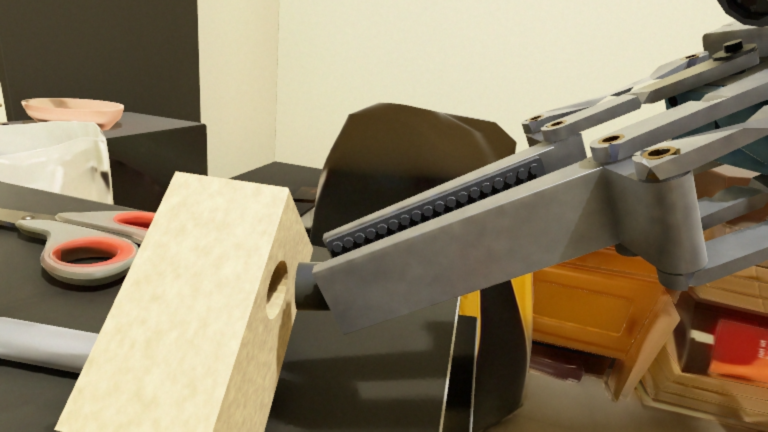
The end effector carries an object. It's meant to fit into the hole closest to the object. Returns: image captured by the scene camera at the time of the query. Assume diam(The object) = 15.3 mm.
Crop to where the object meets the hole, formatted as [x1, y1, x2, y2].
[230, 230, 360, 360]
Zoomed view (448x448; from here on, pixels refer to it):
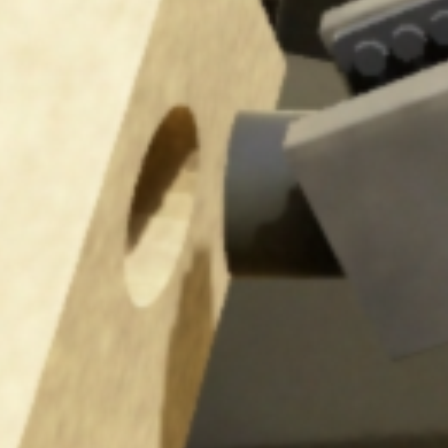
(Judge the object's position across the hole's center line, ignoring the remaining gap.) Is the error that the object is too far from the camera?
Yes
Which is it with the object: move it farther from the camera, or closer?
Move it closer to the camera, 2.4 mm.
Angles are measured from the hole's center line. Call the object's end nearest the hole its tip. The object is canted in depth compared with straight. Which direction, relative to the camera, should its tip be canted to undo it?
Away from the camera
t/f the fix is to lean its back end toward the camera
true
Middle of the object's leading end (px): (237, 193)
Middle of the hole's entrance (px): (164, 204)
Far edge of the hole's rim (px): (192, 208)
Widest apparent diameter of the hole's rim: 207 px
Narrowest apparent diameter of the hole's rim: 61 px
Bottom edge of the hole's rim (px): (142, 307)
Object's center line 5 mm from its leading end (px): (293, 194)
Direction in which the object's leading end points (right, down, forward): [-1.00, -0.02, -0.03]
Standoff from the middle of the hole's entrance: 0.58 cm
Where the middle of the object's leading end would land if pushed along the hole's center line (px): (176, 183)
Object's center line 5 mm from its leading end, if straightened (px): (291, 202)
